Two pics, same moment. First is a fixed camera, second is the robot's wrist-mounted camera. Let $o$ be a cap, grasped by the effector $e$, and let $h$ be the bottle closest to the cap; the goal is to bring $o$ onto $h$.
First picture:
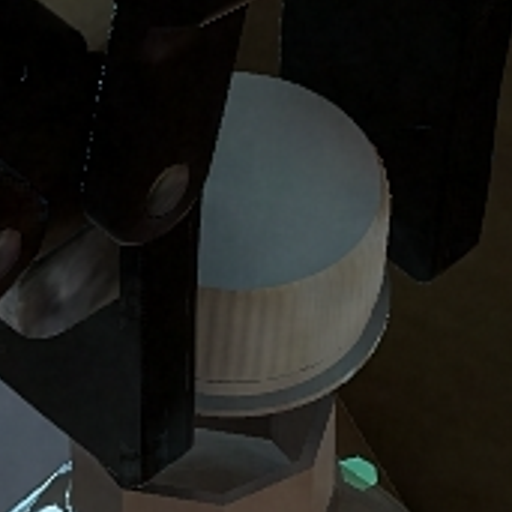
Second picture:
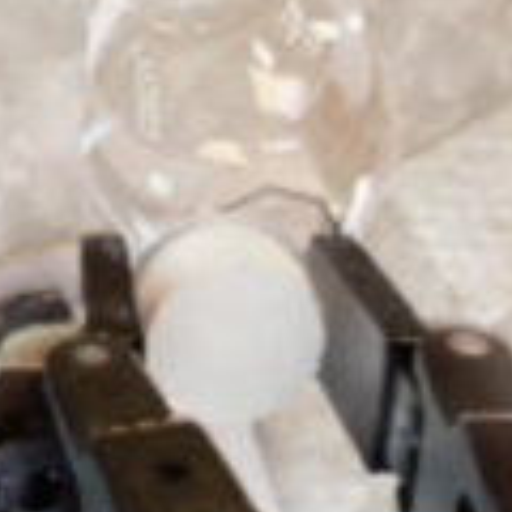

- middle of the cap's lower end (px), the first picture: x=225, y=291
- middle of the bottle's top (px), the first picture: x=203, y=412
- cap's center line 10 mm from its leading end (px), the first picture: x=231, y=219
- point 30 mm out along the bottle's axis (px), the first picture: x=201, y=160
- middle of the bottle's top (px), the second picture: x=272, y=250
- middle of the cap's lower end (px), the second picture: x=217, y=300
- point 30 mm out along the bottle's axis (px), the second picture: x=304, y=360
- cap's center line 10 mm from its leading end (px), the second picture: x=228, y=328
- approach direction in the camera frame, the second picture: [-0.01, -0.49, 0.87]
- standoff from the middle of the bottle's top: 5.1 mm
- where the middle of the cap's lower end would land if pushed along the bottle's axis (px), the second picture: x=214, y=283
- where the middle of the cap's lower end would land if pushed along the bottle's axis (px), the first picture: x=226, y=332
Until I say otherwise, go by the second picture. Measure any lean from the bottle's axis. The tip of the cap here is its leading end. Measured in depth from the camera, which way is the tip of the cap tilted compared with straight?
Away from the camera
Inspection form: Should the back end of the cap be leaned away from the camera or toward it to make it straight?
The back end should be leaned 6° away from the camera.
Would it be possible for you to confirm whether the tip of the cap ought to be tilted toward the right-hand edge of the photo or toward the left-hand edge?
It ought to be tilted toward the right-hand edge.
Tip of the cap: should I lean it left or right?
Right.
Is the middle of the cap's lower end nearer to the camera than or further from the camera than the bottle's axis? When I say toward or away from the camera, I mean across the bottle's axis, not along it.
further
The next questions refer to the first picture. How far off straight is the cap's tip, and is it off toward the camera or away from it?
8°, away from the camera
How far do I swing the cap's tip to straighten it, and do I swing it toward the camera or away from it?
8°, toward the camera
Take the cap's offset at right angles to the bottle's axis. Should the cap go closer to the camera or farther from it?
Closer
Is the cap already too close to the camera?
No
